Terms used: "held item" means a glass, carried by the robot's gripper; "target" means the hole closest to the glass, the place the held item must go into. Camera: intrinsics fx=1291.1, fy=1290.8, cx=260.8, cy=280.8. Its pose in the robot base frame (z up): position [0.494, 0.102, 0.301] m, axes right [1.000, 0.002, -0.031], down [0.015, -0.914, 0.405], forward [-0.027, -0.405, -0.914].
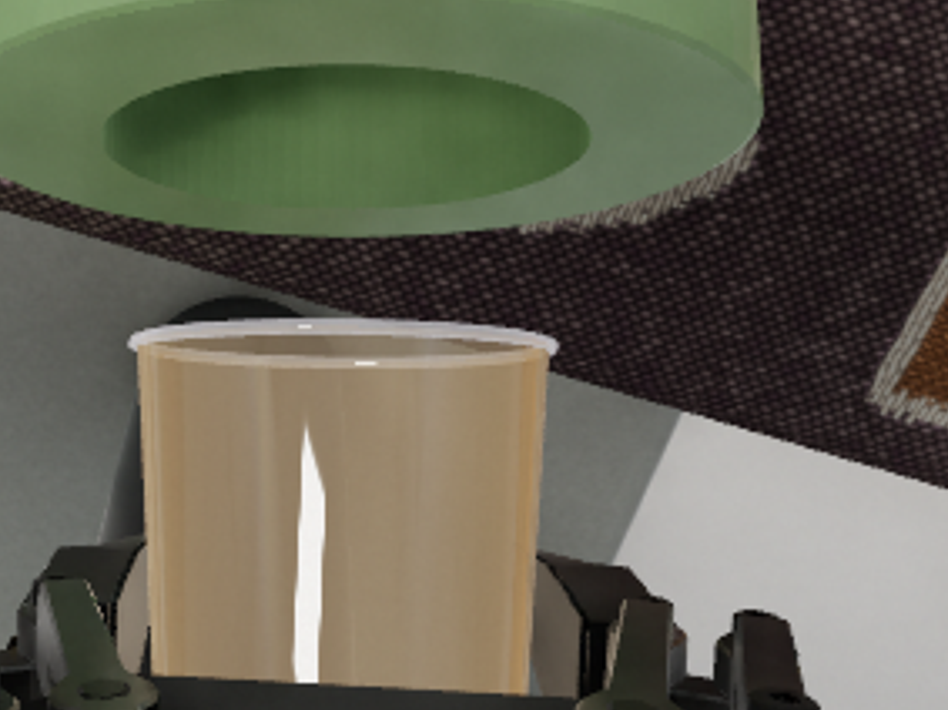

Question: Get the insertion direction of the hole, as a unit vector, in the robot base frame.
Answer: [0.00, 0.82, -0.57]
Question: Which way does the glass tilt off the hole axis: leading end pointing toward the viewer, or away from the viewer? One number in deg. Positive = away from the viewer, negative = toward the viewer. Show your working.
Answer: If it were straight, the glass would be seen about 82° from end-on
It's seen about 85° from end-on
Its rear end leans 85 - 82 = 3° away from the viewer, so its leading end points toward the viewer
Final answer: -3
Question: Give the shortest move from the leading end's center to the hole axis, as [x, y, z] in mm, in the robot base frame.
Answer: [-0.9, 13.6, 19.5]
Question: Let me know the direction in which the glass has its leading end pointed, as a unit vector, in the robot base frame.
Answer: [0.00, 0.85, -0.53]
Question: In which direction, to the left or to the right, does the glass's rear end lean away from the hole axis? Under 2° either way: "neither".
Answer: neither
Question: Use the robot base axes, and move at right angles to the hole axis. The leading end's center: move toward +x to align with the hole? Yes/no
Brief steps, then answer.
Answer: Move to the right ≈ 0.0 mm, along [1.00, 0.02, 0.03]
Move away from the viewer ≈ -23.8 mm, along [0.04, -0.57, -0.82]
x: 0.0 × 1.0 + -23.8 × 0.04 = -1.0 mm
Final answer: No
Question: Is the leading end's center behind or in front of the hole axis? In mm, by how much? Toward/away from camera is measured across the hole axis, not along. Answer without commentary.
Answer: Behind, 23.8 mm
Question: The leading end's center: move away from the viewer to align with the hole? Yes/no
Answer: No
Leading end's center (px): (341, 340)
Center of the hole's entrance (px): (342, 150)
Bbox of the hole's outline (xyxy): [101, 64, 591, 209]
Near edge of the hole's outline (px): (343, 64)
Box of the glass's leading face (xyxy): [130, 317, 557, 357]
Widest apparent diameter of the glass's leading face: 427 px
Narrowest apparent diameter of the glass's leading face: 40 px
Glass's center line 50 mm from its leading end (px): (338, 643)
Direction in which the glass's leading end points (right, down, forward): [0.02, -0.99, 0.14]
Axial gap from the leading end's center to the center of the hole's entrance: 26.4 mm
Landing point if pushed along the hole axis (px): (342, 189)
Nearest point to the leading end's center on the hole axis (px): (341, 317)
